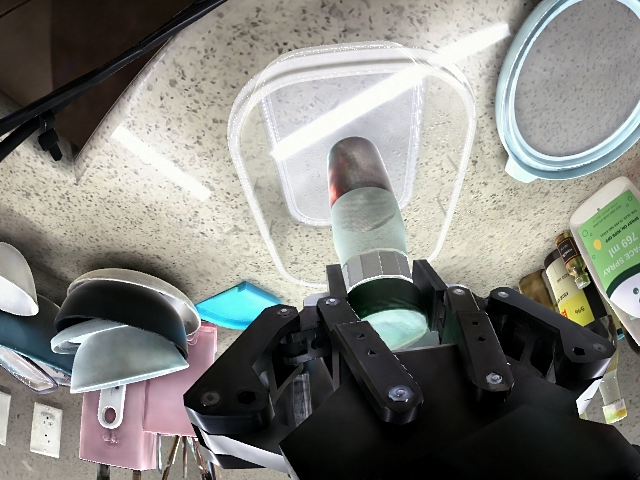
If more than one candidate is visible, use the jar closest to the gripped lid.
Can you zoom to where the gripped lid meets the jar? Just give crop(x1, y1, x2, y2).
crop(300, 240, 420, 360)
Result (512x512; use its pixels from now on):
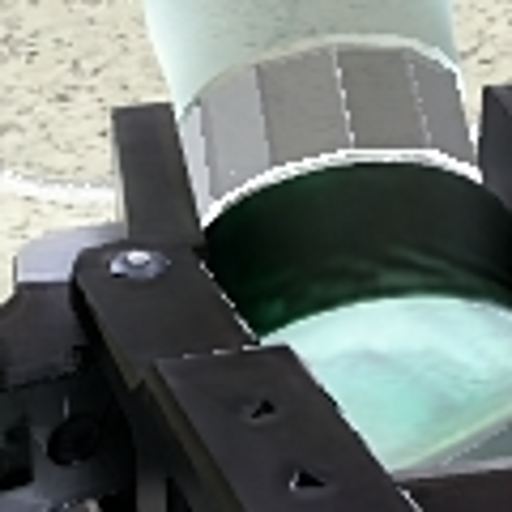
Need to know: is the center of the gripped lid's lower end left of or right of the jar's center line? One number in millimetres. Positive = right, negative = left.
0
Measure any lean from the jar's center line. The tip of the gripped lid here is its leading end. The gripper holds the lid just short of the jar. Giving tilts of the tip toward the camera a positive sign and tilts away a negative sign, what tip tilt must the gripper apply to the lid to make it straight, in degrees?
+12°
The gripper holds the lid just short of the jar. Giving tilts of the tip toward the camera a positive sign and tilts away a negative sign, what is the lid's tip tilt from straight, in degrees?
-12°
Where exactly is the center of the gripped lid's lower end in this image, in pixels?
[347, 276]
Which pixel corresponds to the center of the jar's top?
[341, 221]
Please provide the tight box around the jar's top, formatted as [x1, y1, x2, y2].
[196, 147, 485, 284]
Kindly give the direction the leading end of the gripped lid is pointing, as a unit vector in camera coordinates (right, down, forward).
[-0.04, -0.67, 0.74]
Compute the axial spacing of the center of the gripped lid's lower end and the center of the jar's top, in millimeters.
8 mm
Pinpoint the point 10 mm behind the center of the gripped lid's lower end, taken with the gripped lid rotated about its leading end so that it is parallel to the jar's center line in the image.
[361, 354]
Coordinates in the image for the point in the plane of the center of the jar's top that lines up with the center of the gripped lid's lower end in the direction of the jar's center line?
[335, 212]
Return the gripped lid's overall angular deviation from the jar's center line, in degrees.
12°
